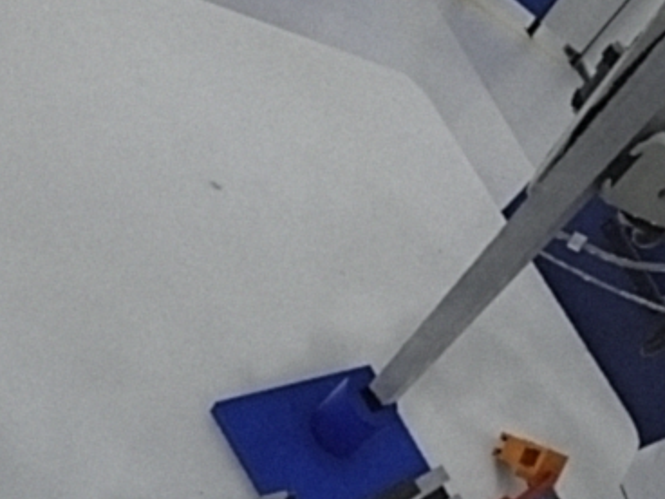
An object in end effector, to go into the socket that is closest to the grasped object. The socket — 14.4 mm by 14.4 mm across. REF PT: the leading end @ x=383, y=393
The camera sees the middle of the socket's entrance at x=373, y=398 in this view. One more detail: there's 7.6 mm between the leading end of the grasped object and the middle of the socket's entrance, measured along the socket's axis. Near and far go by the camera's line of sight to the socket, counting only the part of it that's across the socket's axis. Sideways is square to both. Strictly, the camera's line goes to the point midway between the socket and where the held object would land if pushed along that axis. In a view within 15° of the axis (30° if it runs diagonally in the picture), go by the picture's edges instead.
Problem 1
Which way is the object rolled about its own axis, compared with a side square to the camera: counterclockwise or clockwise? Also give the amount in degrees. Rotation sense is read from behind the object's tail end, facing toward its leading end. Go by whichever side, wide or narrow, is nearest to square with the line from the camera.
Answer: 17 degrees clockwise
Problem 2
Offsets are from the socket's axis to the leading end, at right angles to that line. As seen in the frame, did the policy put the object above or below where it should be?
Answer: Below
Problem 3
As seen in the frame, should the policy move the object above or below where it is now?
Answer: Above
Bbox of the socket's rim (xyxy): [357, 383, 388, 412]
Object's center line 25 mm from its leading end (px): x=411, y=362
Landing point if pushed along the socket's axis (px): x=375, y=400
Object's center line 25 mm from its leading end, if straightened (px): x=413, y=367
